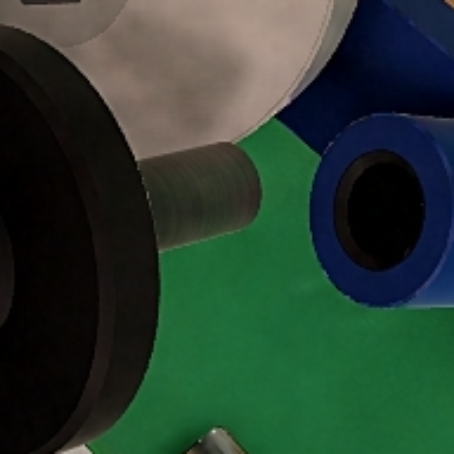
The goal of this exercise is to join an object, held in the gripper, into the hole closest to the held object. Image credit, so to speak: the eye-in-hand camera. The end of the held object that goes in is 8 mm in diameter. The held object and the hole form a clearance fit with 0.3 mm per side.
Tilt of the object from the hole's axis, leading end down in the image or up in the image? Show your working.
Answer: Leading end at (234, 185)
20 mm back along its center line: (63, 227)
If it were straight, that would be at (58, 180)
The difference has a component of 46.2 px down in the image
At about 12.43 px/mm, that's 46.2 / 12.43 = 3.7 mm
Its rear end leans asin(3.7 / 20) = 11° that way, so its leading end points up in the image
Final answer: up
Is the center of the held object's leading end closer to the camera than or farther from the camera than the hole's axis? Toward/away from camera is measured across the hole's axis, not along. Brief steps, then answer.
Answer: Leading end at (234, 185), hole at (378, 209)
Gap along the axis ≈ 7.6 mm
Pushed straight in, it lands at (293, 186)
Its miss has a component of 85.5 px farther from the camera
Scale that way ≈ 8.45 px/mm
Offset = 85.5 / 8.45 = 10.1 mm
Final answer: farther
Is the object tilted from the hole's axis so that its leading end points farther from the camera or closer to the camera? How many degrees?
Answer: farther, 1 degree
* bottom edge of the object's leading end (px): (239, 229)
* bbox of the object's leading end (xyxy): [202, 140, 267, 229]
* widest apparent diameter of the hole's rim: 100 px
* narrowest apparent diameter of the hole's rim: 77 px
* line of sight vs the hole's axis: 40 degrees
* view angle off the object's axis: 45 degrees
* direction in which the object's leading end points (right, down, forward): [0.72, -0.19, 0.67]
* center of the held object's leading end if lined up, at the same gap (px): (319, 209)
